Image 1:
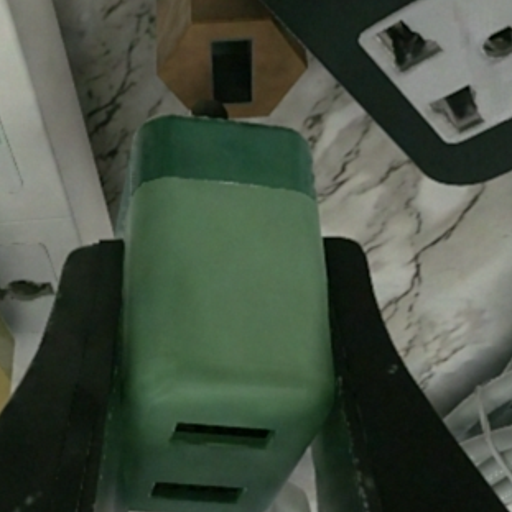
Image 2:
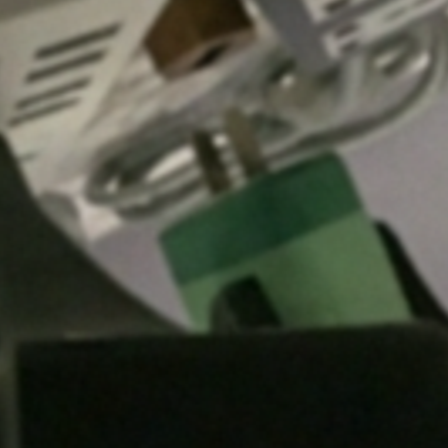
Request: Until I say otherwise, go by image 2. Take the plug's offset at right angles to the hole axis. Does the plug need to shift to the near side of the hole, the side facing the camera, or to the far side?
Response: far

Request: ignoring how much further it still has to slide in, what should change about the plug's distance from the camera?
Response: make it farther

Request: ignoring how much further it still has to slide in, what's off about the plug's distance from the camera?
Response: it's too close

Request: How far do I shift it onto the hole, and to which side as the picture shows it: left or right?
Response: 5.2 mm to the right
